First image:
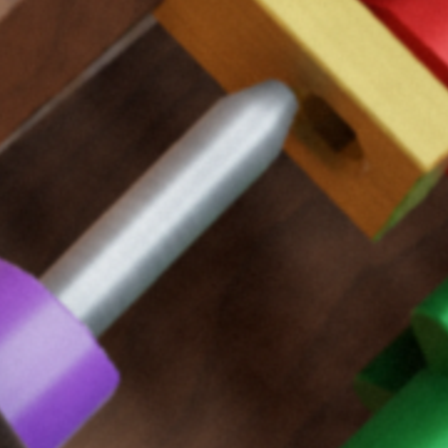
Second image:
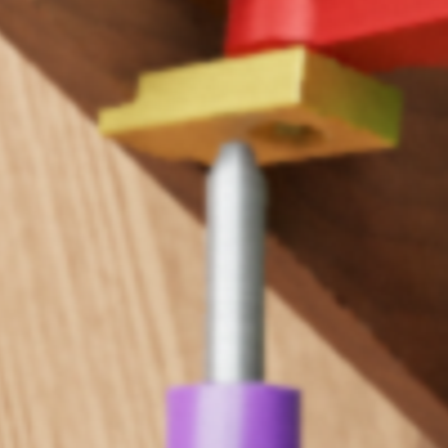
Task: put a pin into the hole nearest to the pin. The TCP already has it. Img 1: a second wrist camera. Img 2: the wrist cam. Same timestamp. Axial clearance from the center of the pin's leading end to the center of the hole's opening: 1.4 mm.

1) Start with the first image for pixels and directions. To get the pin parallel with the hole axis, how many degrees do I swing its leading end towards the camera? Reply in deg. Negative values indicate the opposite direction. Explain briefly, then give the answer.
Leading end at (285, 91)
20 mm back along its center line: (100, 275)
If it were straight, that would be at (92, 260)
The difference has a component of 5.4 px farther from the camera
At about 4.34 px/mm, that's 5.4 / 4.34 = 1.2 mm
Its back end leans asin(1.2 / 20) = 3° that way, so its leading end points closer to the camera
Answer: -3

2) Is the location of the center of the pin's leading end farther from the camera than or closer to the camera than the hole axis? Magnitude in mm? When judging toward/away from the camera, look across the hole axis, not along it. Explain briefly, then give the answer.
The first image: leading end at (285, 91), hole at (325, 134)
The second image: leading end at (236, 143), hole at (289, 134)
Let g be the gap along the axis, d the offset away from the first image's camera, and s the offset downward in the first image
s ≈ -4.4 mm
In the first image it looks 0.1 mm out along the axis: 0.91 g + 0.41 d = 0.1
In the second image it looks -5.2 mm across the axis (right is positive): 0.58 d + 0.82 s = -5.2
Solving: g = 1.3 mm, d = -2.7 mm
Answer: 2.7 mm closer

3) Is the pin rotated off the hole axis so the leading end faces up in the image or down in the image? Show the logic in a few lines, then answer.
Leading end at (285, 91)
20 mm back along its center line: (100, 275)
If it were straight, that would be at (92, 260)
The difference has a component of 16.9 px down in the image
At about 13.83 px/mm, that's 16.9 / 13.83 = 1.2 mm
Its back end leans asin(1.2 / 20) = 3° that way, so its leading end points up in the image
Answer: up

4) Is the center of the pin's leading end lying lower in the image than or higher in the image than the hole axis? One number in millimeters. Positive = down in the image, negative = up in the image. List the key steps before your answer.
Leading end at (285, 91), hole at (325, 134)
Gap along the axis ≈ 1.4 mm
Pushed straight in, it lands at (298, 80)
Its miss has a component of 58.5 px up in the image
Scale that way ≈ 13.35 px/mm
Offset = 58.5 / 13.35 = 4.4 mm
Answer: -4.4
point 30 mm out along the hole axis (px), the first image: (39, 388)
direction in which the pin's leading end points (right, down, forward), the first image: [0.69, -0.69, 0.22]
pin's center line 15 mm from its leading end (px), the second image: (235, 290)
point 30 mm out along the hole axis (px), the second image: (261, 431)
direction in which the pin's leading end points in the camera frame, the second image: [0.00, -0.97, 0.24]
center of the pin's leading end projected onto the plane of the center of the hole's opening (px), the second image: (238, 130)
